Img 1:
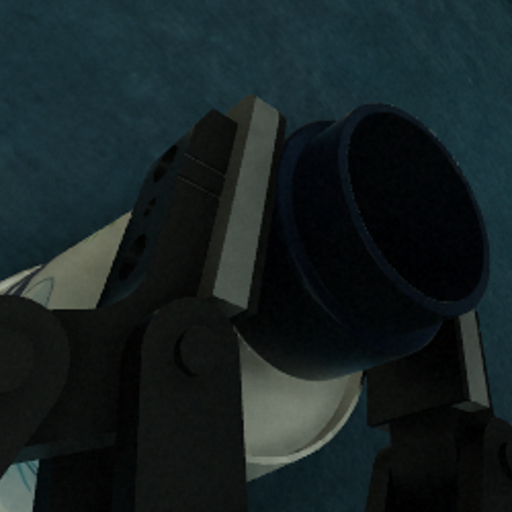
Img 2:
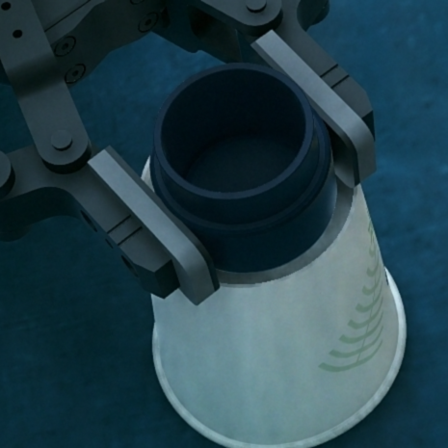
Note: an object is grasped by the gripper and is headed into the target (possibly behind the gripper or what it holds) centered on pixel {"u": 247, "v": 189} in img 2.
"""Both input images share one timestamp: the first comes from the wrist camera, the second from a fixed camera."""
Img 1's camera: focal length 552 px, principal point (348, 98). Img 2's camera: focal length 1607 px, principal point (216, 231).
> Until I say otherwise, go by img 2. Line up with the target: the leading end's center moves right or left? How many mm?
0.2 mm left
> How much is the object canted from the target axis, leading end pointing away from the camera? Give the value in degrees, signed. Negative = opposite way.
-0.6
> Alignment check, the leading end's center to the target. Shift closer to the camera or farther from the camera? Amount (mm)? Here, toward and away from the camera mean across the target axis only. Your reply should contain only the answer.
5.9 mm farther
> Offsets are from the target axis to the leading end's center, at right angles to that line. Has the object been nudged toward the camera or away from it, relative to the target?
Toward it
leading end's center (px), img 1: (298, 263)
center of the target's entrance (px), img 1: (268, 294)
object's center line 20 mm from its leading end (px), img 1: (372, 224)
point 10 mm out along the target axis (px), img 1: (302, 276)
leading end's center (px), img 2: (250, 199)
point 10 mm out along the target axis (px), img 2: (242, 168)
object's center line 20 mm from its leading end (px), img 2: (239, 155)
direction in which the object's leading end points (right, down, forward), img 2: [0.14, 0.48, 0.86]
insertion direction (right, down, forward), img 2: [0.12, 0.48, 0.87]
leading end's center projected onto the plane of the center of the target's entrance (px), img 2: (252, 209)
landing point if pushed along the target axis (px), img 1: (282, 272)
